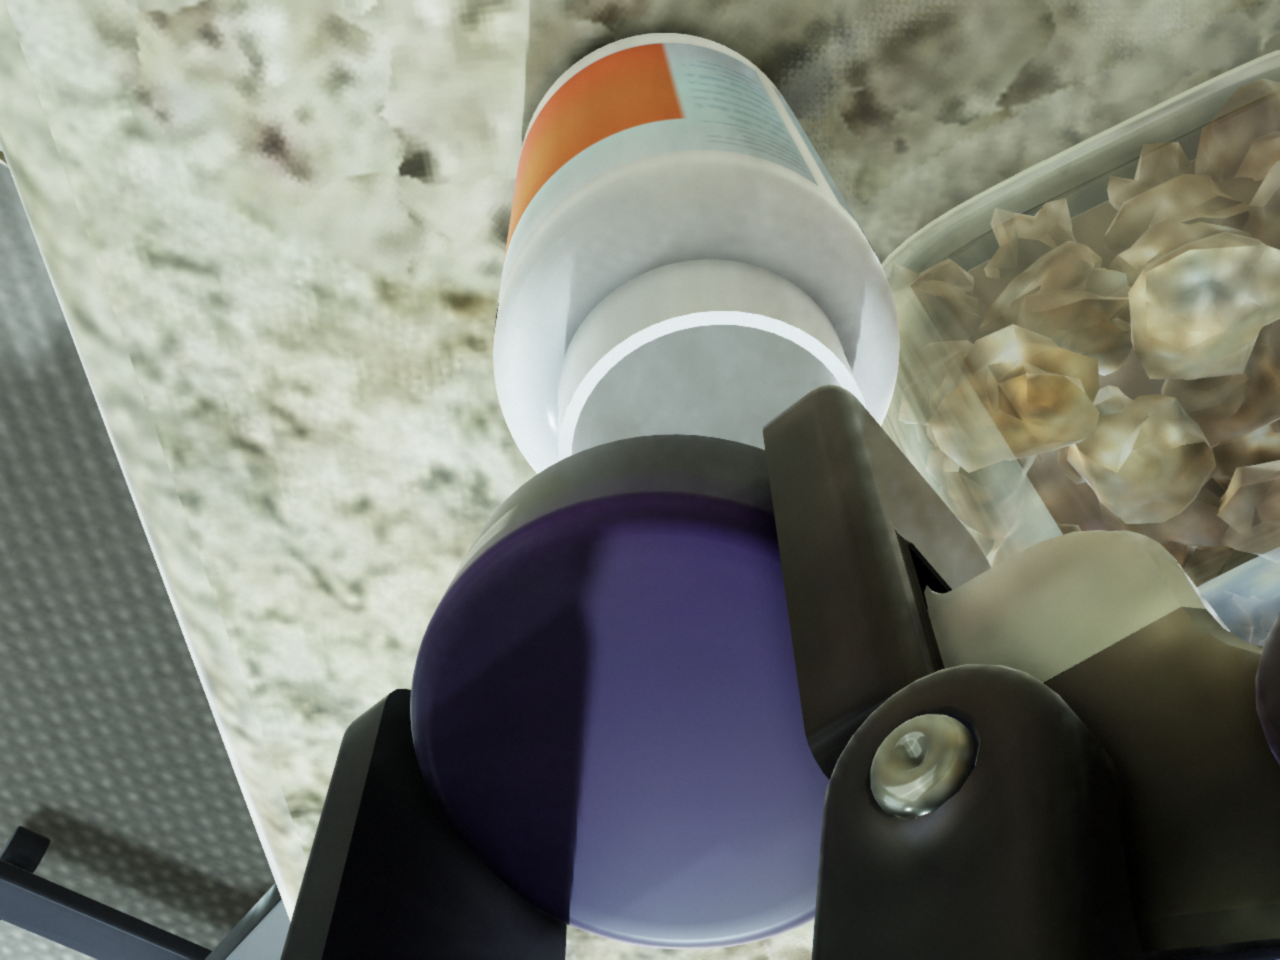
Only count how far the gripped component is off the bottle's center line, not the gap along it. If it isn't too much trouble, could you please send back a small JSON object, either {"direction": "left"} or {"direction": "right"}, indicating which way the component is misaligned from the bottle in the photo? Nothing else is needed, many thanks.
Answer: {"direction": "left"}
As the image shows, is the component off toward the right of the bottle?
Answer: No
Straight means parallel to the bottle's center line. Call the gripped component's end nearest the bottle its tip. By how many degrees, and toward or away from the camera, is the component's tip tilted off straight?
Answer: 9 degrees, away from the camera.
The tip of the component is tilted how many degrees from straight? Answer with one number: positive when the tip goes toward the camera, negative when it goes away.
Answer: -9°
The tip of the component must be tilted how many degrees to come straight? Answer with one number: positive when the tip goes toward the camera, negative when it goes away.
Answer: +9°
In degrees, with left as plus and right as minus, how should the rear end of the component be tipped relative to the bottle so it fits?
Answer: -7°
